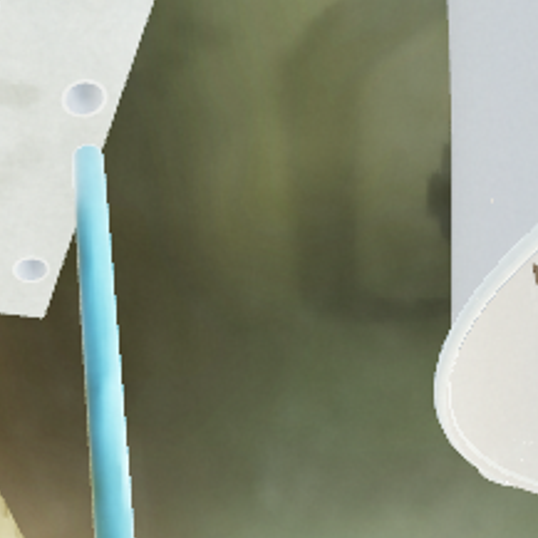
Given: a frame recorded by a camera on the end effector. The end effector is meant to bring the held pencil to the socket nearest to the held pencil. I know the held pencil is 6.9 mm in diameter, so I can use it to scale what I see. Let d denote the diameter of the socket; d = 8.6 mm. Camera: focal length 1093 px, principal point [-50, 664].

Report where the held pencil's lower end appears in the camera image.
[87, 156]

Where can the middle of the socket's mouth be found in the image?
[84, 98]

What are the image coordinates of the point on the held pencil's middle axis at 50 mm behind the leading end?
[98, 322]

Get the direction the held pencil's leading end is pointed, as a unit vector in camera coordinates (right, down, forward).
[0.01, -0.88, 0.47]

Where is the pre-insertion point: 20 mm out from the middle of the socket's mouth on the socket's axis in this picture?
[85, 167]

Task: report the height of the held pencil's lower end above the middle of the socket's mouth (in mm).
17 mm

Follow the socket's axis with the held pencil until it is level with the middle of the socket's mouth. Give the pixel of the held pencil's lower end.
[86, 99]

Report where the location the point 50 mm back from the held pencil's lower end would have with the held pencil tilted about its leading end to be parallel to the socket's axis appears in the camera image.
[90, 344]

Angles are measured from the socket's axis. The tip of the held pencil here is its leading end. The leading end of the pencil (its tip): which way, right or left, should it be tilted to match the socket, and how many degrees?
Right, 2°

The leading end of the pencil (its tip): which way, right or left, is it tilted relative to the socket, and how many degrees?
Left, 2°

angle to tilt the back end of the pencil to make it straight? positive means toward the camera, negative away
-7°

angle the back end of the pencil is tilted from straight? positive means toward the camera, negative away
+7°

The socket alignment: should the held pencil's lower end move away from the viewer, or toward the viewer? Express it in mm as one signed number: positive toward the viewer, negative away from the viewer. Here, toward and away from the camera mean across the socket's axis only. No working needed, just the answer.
0

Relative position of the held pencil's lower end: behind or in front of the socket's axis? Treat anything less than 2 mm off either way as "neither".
neither
